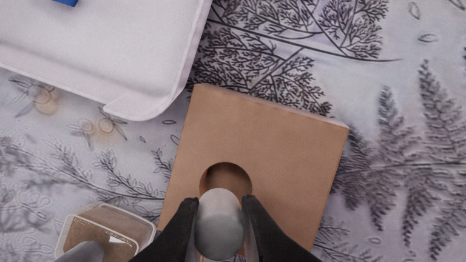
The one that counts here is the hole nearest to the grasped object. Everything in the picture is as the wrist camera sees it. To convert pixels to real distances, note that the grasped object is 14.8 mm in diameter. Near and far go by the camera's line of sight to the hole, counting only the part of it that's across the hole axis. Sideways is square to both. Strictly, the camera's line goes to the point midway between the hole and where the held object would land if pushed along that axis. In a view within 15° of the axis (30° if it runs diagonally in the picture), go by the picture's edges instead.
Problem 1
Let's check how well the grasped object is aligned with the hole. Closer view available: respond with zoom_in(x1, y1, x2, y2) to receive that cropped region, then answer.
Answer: zoom_in(150, 130, 280, 260)
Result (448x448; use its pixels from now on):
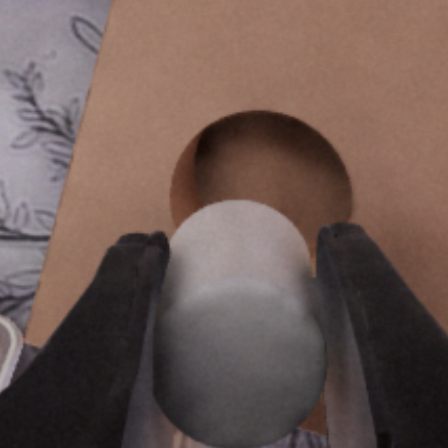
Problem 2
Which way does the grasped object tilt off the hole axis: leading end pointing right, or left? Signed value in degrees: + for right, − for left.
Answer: -7
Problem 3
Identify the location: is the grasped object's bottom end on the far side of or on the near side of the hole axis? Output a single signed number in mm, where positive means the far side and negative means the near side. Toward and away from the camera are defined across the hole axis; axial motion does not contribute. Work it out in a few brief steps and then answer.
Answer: Leading end at (237, 272), hole at (260, 201)
Gap along the axis ≈ 17.2 mm
Pushed straight in, it lands at (261, 226)
Its miss has a component of 22.0 px to the far side
Scale that way ≈ 8.73 px/mm
Offset = 22.0 / 8.73 = 2.5 mm
So: 2.5
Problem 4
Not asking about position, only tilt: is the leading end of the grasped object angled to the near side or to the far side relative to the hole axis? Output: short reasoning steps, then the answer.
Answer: Leading end at (237, 272)
20 mm back along its center line: (237, 334)
If it were straight, that would be at (201, 338)
The difference has a component of 20.6 px to the near side
At about 10.9 px/mm, that's 20.6 / 10.9 = 1.9 mm
Its rear end leans asin(1.9 / 20) = 5° that way, so its leading end points to the far side
So: far side
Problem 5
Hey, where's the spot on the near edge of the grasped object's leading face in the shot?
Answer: (272, 207)
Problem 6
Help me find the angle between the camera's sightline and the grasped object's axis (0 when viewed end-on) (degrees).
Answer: 16°
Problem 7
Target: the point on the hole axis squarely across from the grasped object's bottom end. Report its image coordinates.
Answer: (235, 243)
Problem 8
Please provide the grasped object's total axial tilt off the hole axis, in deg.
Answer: 9°
